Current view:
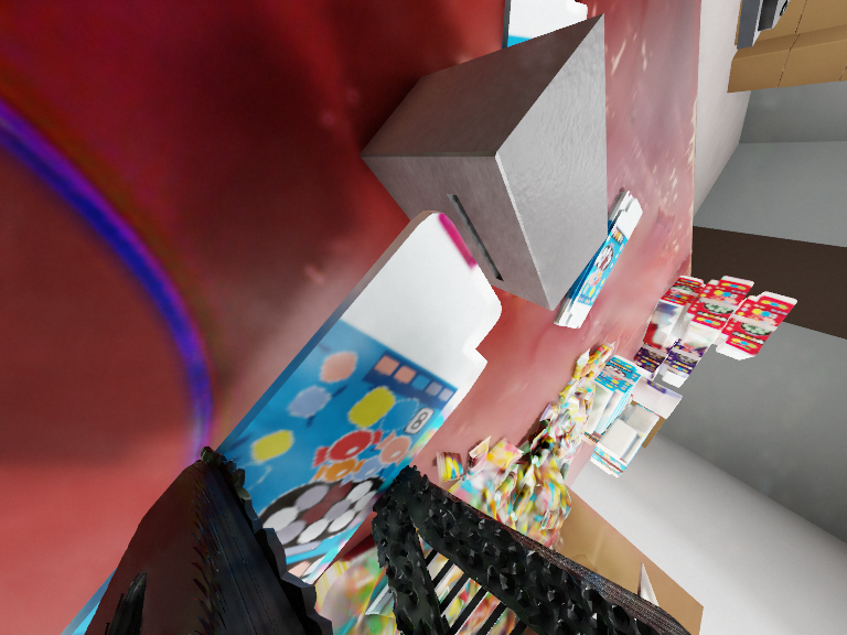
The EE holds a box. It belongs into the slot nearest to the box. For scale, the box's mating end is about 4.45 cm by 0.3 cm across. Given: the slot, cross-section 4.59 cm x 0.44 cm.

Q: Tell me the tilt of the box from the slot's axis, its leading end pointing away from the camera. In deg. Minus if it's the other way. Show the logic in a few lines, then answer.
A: If it were straight, the box would be seen about 72° from end-on
It's seen about 73° from end-on
Its back end leans 73 - 72 = 1° away from the camera, so its leading end points toward the camera
So: -1
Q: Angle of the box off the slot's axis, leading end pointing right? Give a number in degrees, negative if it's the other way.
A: 2
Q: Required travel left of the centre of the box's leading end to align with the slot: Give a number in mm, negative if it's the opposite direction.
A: 3.1
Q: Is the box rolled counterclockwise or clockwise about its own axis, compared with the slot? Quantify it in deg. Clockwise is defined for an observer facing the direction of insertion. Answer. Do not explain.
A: 0°
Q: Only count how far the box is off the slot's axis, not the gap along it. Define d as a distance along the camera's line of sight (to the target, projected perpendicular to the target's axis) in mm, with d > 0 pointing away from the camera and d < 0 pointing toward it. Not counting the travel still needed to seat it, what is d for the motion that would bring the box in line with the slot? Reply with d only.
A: 26.6
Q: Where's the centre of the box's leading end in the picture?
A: (476,266)
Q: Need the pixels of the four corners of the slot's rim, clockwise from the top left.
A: (446,193), (456,195), (504,281), (495,278)
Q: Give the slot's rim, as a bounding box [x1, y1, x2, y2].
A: [446, 193, 504, 281]
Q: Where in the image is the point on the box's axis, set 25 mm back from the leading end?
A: (413,343)
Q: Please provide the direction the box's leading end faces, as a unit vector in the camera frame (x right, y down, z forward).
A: [0.64, -0.77, 0.03]
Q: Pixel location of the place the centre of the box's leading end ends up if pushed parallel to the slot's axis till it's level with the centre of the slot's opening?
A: (513,218)
